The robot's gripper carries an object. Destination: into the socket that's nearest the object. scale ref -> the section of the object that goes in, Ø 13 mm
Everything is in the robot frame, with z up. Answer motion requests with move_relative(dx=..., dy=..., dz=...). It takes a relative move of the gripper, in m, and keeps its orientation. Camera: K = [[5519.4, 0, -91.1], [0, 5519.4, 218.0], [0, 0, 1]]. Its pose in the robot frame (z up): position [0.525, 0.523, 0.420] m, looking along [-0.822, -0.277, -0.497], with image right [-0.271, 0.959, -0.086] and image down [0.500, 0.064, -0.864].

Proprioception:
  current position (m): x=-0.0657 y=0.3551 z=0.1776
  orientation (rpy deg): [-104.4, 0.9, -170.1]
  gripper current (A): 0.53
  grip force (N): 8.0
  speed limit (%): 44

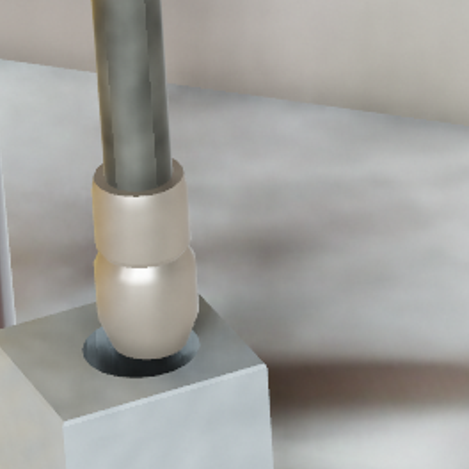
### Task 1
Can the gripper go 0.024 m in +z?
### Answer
move_relative(dx=0.0000, dy=0.0000, dz=0.0240)

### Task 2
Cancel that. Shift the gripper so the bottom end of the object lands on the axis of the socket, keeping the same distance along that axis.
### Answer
move_relative(dx=-0.0010, dy=-0.0016, dz=0.0000)

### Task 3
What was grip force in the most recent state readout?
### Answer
8.0 N
